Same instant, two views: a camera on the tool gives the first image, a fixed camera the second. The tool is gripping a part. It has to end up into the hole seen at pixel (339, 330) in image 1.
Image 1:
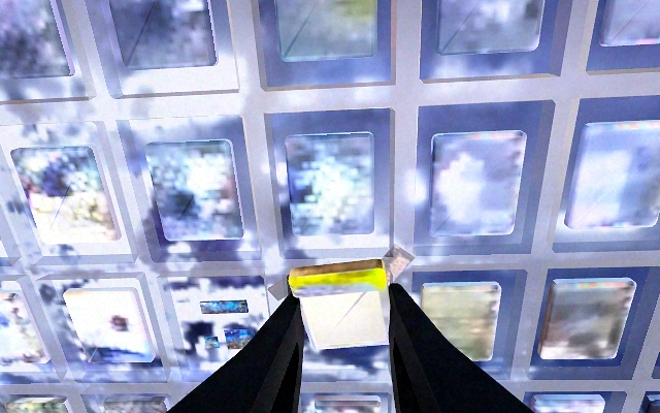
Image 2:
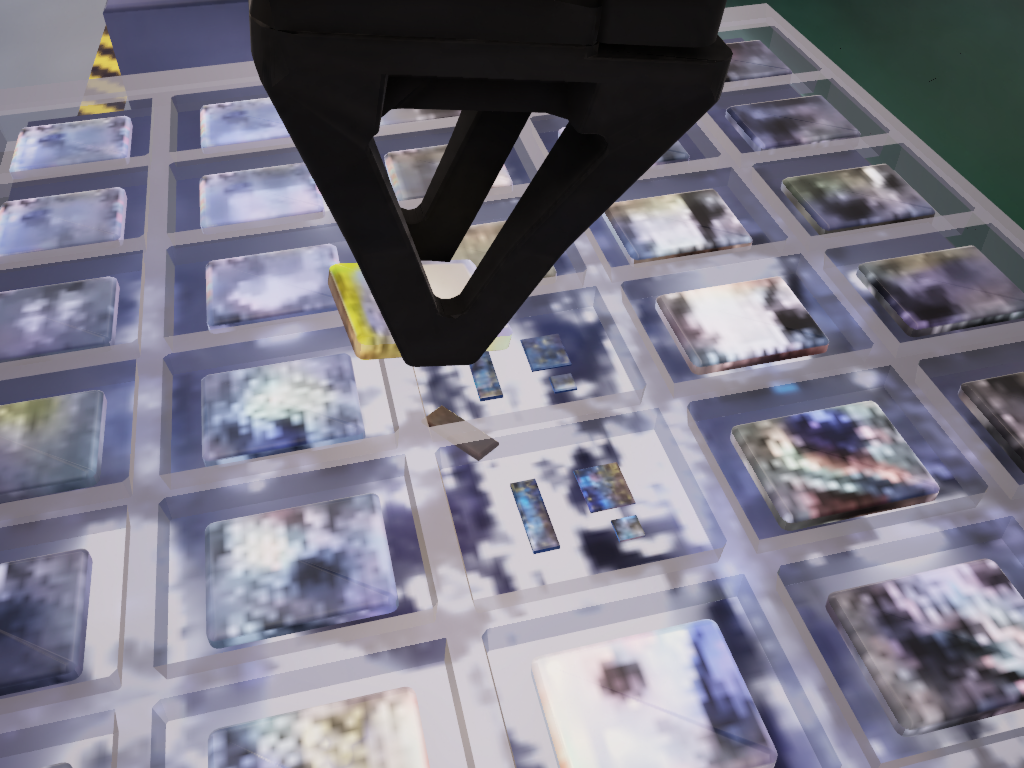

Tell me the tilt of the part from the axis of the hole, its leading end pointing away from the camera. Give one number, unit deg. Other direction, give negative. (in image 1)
-13
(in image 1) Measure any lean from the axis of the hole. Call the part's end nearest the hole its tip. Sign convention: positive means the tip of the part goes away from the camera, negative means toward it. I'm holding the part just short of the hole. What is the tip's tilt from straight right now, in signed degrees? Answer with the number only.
-13
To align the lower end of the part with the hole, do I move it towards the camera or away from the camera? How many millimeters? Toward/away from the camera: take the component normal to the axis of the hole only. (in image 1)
Away, 21.1 mm
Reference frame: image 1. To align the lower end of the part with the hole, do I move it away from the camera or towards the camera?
Away
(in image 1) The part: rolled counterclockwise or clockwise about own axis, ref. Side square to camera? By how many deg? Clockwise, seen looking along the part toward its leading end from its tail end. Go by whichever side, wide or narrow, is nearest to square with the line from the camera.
Counterclockwise, 10°
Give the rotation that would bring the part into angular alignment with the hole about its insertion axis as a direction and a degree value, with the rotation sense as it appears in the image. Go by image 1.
clockwise 7 deg
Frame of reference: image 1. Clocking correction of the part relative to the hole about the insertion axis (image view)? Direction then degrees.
CW 7 deg
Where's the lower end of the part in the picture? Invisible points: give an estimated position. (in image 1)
[345, 300]
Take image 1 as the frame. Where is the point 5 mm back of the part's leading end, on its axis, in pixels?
[344, 314]
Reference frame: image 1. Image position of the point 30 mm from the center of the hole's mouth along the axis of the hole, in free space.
[338, 405]
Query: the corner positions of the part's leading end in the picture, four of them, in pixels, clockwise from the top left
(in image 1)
[289, 266], [383, 255], [394, 330], [313, 337]
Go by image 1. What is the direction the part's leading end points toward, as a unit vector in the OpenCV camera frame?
[0.04, -0.57, 0.82]
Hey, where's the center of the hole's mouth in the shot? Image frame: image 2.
[518, 351]
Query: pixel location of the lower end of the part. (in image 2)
[417, 316]
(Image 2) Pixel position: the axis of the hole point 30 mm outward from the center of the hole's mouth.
[517, 234]
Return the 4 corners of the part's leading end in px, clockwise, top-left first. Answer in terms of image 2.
[325, 282], [468, 276], [510, 352], [356, 363]
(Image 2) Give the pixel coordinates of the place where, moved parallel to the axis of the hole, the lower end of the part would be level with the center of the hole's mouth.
[421, 359]
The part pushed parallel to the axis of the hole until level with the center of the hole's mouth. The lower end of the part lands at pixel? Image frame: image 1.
[345, 279]
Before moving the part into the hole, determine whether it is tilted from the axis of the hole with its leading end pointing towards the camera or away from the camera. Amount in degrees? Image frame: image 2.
Towards, 1°
